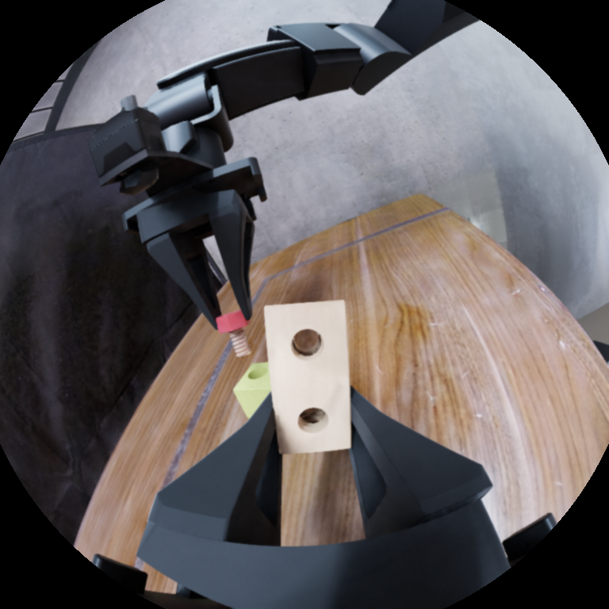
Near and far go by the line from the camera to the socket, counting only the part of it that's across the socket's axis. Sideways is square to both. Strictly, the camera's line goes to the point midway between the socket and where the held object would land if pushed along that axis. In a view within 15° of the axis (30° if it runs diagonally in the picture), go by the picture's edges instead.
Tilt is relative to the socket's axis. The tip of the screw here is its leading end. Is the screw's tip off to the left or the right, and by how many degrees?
The left, 2°
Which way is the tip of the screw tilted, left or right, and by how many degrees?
Left, 2 degrees
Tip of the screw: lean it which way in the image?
Right
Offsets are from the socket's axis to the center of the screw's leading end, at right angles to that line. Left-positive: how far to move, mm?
-3.9 mm
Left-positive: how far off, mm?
3.9 mm
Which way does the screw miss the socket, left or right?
left
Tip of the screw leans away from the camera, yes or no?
No
